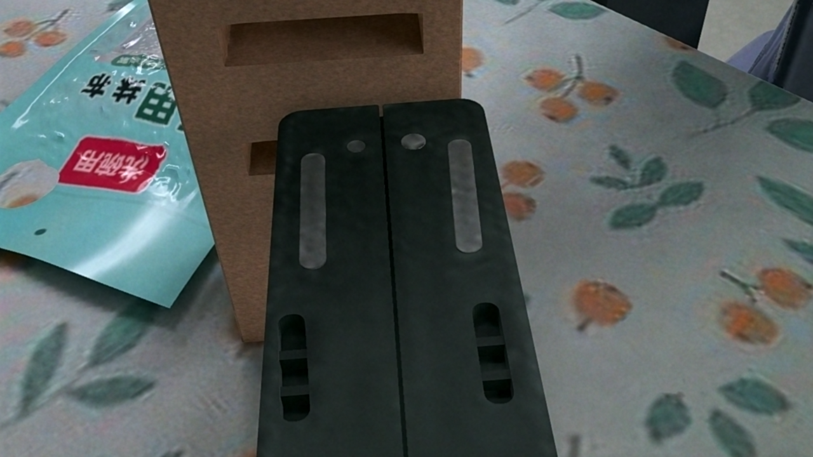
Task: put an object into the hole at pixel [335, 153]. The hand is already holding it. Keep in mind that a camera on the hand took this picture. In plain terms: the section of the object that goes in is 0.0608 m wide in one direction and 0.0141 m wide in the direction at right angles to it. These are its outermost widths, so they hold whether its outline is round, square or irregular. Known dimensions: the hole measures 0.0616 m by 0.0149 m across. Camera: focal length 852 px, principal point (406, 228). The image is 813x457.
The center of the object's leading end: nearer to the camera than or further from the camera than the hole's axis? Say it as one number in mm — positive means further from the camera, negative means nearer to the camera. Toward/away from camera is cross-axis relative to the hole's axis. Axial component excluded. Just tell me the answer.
-26.1

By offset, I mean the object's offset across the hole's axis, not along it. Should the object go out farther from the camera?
Yes

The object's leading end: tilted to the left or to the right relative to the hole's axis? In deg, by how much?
0°
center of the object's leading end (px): (381, 122)
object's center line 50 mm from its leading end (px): (390, 239)
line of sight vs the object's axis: 38°
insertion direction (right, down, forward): [-0.07, -0.71, 0.71]
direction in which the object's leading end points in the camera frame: [-0.07, -0.71, 0.70]
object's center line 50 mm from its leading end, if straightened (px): (390, 239)
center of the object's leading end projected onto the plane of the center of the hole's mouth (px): (379, 88)
